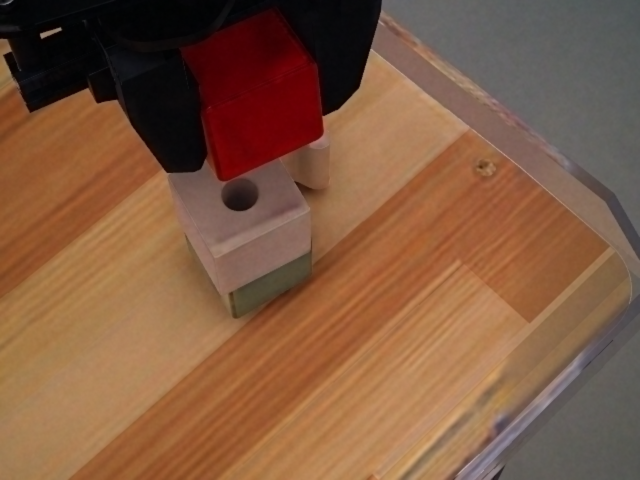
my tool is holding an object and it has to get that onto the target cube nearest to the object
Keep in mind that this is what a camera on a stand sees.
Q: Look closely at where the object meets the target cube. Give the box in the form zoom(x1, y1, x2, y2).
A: zoom(80, 70, 380, 370)
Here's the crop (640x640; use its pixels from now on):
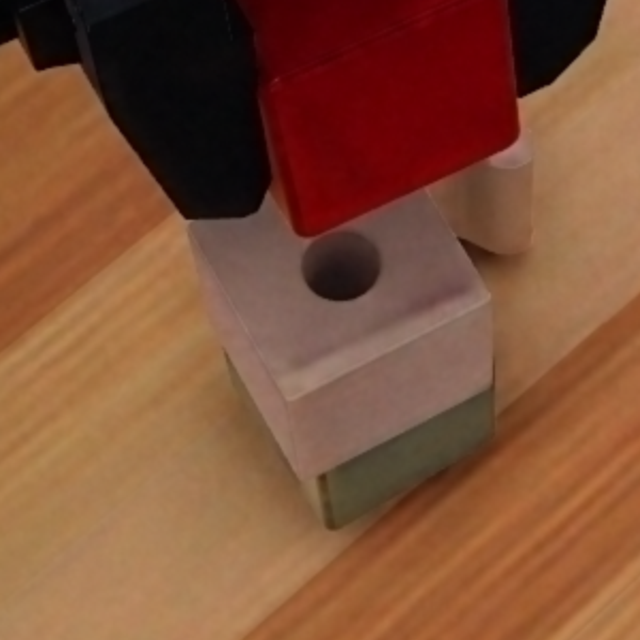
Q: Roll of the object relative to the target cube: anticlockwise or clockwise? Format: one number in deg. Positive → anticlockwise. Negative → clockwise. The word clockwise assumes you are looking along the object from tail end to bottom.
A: -1
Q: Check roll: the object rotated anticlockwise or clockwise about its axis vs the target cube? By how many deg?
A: 1 deg clockwise
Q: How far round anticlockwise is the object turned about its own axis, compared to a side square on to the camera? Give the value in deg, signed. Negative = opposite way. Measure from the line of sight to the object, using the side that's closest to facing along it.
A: 18
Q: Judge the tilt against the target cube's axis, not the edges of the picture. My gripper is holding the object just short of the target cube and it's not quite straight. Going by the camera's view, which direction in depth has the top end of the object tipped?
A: Away from the camera
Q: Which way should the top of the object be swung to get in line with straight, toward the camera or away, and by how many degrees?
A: Toward the camera, 8°
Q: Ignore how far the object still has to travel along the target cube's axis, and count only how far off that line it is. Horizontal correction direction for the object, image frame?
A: left
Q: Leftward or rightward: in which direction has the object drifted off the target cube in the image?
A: Rightward
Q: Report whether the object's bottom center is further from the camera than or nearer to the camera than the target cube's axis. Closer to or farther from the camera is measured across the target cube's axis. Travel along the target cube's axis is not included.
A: further
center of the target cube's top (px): [338, 259]
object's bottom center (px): [356, 107]
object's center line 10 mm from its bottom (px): [346, 54]
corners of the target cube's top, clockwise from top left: [181, 222], [388, 122], [496, 296], [285, 403]
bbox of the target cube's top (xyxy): [181, 122, 496, 403]
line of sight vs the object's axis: 39 deg
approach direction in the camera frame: [0.00, 0.42, 0.91]
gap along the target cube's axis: 34 mm
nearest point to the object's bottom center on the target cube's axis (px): [320, 129]
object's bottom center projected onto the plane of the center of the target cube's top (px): [371, 238]
